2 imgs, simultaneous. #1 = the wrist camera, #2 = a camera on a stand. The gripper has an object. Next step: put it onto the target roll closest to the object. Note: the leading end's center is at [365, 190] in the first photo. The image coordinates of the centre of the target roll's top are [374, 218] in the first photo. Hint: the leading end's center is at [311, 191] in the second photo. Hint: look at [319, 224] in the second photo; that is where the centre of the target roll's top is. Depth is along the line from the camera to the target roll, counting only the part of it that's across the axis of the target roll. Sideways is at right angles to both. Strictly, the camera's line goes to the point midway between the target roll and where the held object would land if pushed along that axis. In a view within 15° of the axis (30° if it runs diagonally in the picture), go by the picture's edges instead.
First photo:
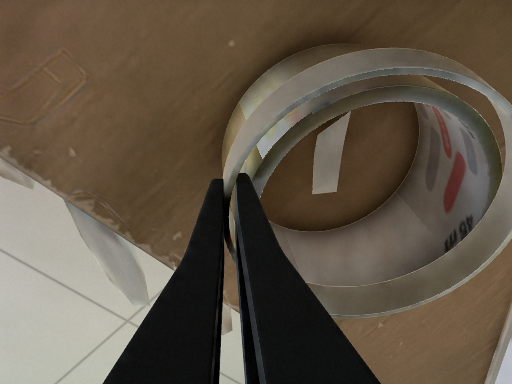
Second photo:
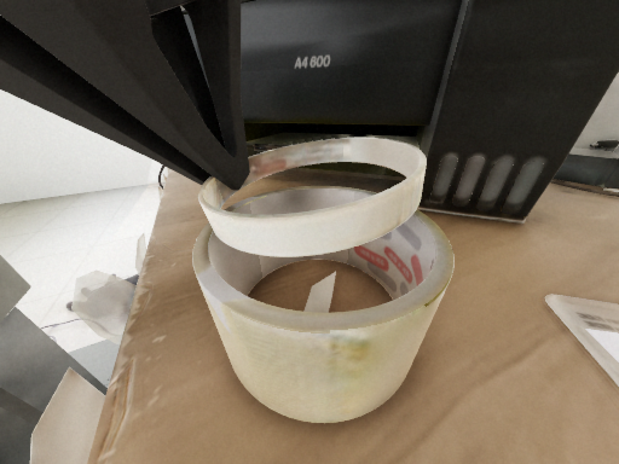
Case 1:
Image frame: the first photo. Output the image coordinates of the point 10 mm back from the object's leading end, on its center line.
[374, 211]

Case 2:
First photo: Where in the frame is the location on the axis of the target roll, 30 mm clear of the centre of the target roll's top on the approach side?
[416, 278]

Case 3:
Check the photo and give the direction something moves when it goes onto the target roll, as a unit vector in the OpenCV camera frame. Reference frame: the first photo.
[-0.17, -0.50, 0.85]

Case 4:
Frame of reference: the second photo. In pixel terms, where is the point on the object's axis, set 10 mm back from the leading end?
[308, 169]

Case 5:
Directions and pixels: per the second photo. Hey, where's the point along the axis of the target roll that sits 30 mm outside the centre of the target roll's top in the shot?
[320, 140]

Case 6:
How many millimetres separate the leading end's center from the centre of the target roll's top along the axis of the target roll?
6.8 mm

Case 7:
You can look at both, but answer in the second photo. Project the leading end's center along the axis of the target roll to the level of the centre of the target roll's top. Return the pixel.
[311, 206]

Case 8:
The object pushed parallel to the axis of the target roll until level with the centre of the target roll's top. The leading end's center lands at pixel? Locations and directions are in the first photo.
[357, 179]

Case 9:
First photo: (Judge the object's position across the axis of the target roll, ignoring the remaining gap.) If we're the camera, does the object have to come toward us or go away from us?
away from us

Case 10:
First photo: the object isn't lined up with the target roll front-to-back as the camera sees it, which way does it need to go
back, away from the camera

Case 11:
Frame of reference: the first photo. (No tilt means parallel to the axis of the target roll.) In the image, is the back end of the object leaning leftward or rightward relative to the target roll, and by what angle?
Leftward, 8°

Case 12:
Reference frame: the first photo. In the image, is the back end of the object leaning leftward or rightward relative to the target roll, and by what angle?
Leftward, 8°

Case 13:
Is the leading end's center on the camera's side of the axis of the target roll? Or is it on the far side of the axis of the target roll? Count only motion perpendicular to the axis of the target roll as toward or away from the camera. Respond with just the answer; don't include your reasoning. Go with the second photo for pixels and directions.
far side

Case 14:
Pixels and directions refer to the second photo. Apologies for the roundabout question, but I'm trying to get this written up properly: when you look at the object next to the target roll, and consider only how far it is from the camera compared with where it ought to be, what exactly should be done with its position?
Move it closer to the camera
